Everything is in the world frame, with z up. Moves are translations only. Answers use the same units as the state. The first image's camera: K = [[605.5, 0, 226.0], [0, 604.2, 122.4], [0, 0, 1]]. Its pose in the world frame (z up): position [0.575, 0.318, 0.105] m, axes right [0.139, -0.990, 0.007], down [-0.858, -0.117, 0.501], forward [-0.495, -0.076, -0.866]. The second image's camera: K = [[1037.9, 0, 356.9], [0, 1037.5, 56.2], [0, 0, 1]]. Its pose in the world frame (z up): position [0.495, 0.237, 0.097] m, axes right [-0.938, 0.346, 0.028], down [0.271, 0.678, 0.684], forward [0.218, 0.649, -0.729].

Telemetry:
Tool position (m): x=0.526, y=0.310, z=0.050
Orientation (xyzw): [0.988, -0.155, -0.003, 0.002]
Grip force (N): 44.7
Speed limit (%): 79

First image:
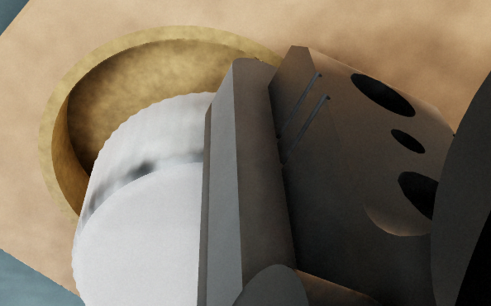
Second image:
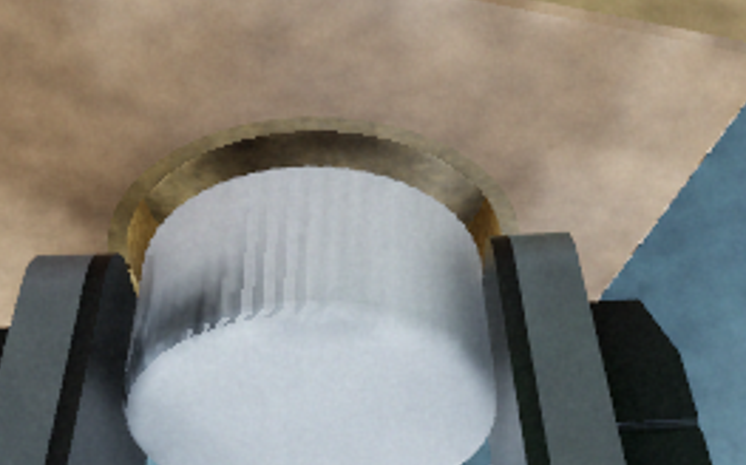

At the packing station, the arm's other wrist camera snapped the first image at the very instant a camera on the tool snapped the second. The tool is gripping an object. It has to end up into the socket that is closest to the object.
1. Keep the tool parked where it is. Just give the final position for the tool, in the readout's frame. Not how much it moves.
x=0.526, y=0.310, z=0.050

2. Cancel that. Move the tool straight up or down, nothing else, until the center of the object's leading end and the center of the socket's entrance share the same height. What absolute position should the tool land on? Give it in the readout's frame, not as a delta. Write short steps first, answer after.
Now at x=0.526, y=0.310, z=0.050
Move by x=0.000, y=0.000, z=-0.004
x: 0.526 + 0.000 = 0.526
y: 0.310 + 0.000 = 0.310
z: 0.050 - 0.004 = 0.046
Final answer: x=0.526, y=0.310, z=0.046
